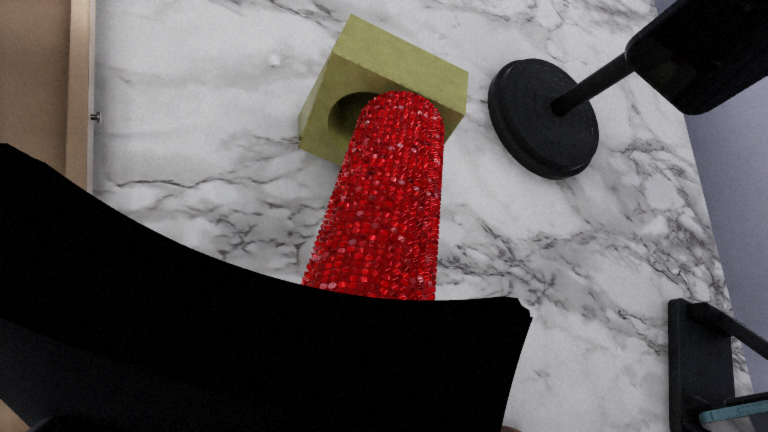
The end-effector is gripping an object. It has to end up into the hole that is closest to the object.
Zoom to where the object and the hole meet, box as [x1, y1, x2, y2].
[210, 0, 590, 380]
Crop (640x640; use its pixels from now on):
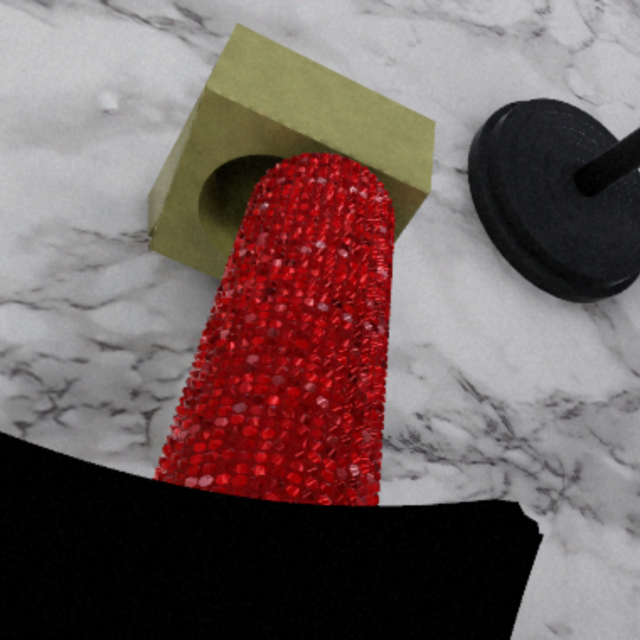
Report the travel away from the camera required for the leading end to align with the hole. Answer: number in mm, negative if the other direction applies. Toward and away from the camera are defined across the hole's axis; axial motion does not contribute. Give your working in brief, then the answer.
Leading end at (322, 214), hole at (269, 218)
Gap along the axis ≈ 3.8 mm
Pushed straight in, it lands at (324, 206)
Its miss has a component of 26.8 px closer to the camera
Scale that way ≈ 2.93 px/mm
Offset = 26.8 / 2.93 = 9.1 mm
=> 9.1
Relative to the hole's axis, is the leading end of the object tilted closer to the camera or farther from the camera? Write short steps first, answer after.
Leading end at (322, 214)
50 mm back along its center line: (298, 333)
If it were straight, that would be at (291, 346)
The difference has a component of 12.9 px closer to the camera
At about 3.1 px/mm, that's 12.9 / 3.1 = 4.2 mm
Its back end leans asin(4.2 / 50) = 5° that way, so its leading end points farther from the camera
=> Farther
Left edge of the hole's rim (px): (198, 199)
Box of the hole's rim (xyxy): [198, 154, 341, 274]
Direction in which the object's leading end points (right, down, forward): [0.13, -0.67, 0.73]
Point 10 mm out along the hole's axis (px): (262, 240)
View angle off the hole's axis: 38°
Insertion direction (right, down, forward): [0.16, -0.73, 0.67]
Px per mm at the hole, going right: 3.6
